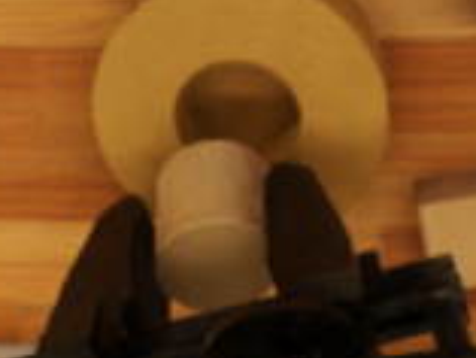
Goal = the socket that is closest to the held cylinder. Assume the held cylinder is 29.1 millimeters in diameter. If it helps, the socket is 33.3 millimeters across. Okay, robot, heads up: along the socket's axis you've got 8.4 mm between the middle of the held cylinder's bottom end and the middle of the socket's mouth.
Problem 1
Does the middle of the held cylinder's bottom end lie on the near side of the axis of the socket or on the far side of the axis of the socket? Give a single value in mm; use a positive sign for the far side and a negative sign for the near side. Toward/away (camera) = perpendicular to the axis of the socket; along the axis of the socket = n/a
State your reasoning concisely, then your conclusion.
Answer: Leading end at (215, 183), socket at (237, 119)
Gap along the axis ≈ 8.4 mm
Pushed straight in, it lands at (220, 167)
Its miss has a component of 50.5 px to the far side
Scale that way ≈ 3.38 px/mm
Offset = 50.5 / 3.38 = 14.9 mm
Answer: 14.9
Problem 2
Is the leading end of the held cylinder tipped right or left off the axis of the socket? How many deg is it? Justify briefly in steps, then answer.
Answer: Leading end at (215, 183)
20 mm back along its center line: (217, 240)
If it were straight, that would be at (202, 226)
The difference has a component of 18.6 px right
At about 4.26 px/mm, that's 18.6 / 4.26 = 4.4 mm
Its back end leans asin(4.4 / 20) = 13° that way, so its leading end points left
Answer: left, 13°
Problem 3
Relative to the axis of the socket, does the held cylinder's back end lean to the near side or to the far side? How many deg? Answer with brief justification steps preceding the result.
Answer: Leading end at (215, 183)
20 mm back along its center line: (217, 240)
If it were straight, that would be at (202, 226)
The difference has a component of 10.1 px to the far side
At about 3.6 px/mm, that's 10.1 / 3.6 = 2.8 mm
Its back end leans asin(2.8 / 20) = 8° that way, so its leading end points to the near side
Answer: far side, 8°
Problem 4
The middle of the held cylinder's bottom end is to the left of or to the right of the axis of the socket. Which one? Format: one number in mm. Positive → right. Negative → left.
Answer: -0.5
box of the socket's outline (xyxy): [173, 60, 301, 176]
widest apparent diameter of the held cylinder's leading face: 114 px
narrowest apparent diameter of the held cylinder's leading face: 86 px
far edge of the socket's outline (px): (220, 173)
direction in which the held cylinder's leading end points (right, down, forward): [-0.06, -0.52, 0.85]
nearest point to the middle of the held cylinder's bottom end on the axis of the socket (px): (232, 134)
